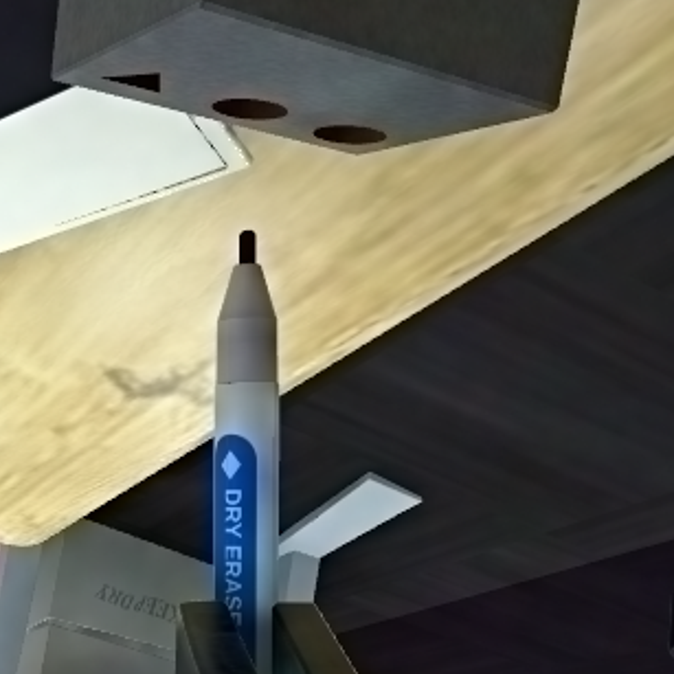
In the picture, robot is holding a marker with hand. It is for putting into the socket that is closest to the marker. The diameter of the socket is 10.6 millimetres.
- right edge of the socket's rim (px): (288, 112)
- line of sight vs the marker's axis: 77°
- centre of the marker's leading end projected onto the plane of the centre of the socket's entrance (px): (264, 115)
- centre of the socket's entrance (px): (249, 109)

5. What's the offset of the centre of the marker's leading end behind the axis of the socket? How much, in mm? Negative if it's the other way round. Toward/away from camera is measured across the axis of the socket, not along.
2.3

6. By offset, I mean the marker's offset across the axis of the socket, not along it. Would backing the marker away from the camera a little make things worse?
Yes
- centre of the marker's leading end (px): (247, 230)

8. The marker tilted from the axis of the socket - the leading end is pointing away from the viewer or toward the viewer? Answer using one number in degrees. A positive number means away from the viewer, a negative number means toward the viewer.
4

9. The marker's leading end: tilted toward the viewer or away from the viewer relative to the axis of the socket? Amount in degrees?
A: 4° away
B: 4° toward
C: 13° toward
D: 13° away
A

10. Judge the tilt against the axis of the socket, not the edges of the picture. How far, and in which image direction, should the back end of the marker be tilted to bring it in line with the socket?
8° to the left

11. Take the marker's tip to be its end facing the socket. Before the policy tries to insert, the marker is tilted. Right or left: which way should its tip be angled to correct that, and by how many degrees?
Right, 8 degrees
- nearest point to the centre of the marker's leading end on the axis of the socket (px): (233, 226)

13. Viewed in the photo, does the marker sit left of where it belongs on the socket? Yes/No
No

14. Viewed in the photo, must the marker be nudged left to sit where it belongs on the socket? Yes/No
Yes
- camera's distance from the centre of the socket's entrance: 17.4 cm
